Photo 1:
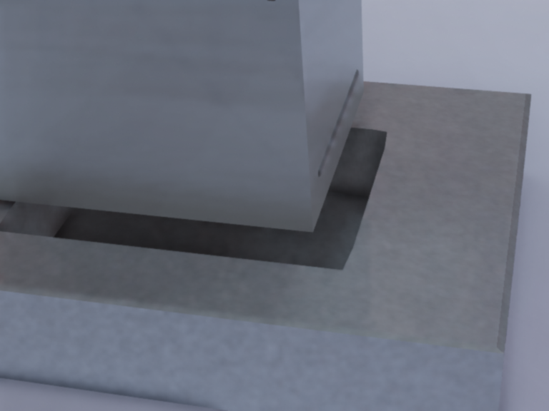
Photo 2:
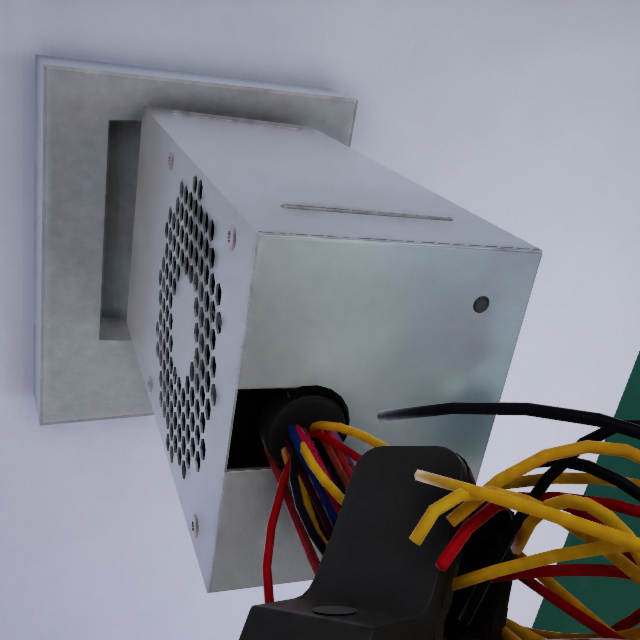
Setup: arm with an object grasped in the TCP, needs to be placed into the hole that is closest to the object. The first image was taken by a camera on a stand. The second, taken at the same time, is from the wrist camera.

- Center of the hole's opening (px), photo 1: [203, 177]
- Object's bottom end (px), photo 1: [186, 143]
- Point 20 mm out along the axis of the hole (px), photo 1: [198, 108]
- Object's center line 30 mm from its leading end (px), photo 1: [172, 42]
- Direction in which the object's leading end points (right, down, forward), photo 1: [0.07, 0.80, 0.60]
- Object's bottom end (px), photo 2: [217, 225]
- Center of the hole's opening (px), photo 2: [190, 237]
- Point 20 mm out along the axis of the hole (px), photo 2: [205, 255]
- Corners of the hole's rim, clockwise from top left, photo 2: [108, 118], [284, 132], [256, 334], [98, 341]
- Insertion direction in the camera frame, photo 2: [-0.42, -0.41, 0.81]
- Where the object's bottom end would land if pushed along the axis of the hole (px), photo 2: [213, 221]
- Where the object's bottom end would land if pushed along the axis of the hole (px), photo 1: [187, 158]
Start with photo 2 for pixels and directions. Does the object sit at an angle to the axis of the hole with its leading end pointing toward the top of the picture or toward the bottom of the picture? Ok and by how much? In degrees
Down, 2 degrees
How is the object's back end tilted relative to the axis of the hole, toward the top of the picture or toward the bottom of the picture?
Up
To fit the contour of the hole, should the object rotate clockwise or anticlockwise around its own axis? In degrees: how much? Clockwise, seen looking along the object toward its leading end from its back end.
Anticlockwise, 1 degree
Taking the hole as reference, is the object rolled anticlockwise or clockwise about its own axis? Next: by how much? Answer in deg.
Clockwise, 1 degree
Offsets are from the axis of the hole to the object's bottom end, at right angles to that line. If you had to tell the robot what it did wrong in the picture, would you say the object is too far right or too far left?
I'd say it's too far right.
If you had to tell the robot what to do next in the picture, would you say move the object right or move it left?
I'd say move it left.
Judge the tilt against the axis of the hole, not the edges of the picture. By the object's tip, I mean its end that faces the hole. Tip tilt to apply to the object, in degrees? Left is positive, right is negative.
+5°
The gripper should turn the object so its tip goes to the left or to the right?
So the tip goes to the left.
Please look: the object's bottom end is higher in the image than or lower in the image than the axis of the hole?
Higher
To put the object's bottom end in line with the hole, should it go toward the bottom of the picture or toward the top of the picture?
Down
